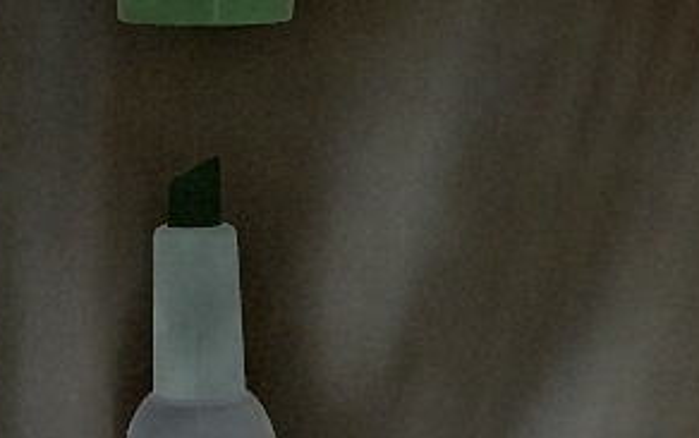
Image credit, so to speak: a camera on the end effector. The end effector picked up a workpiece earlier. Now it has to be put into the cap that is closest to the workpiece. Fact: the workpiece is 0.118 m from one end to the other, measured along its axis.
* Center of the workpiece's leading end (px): [202, 155]
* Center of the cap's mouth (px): [205, 19]
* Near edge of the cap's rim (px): [205, 24]
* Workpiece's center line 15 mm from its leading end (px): [206, 312]
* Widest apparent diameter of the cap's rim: 149 px
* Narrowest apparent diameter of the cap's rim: 10 px
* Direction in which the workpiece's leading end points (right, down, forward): [-0.03, -0.96, -0.28]
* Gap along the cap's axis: 12.5 mm
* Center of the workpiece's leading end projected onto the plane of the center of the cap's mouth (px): [203, 17]
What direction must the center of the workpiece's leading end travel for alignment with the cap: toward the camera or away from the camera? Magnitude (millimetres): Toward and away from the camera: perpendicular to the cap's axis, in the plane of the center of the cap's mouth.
Unclear from this view: somewhere between 10.0 mm toward and 4.0 mm away. I'd look again from closer, or from another side.
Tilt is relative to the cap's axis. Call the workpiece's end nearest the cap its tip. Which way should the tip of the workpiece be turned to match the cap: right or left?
Right
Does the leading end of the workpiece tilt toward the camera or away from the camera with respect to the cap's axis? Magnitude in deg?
6 degrees away
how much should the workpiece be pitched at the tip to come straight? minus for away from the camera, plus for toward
+6°
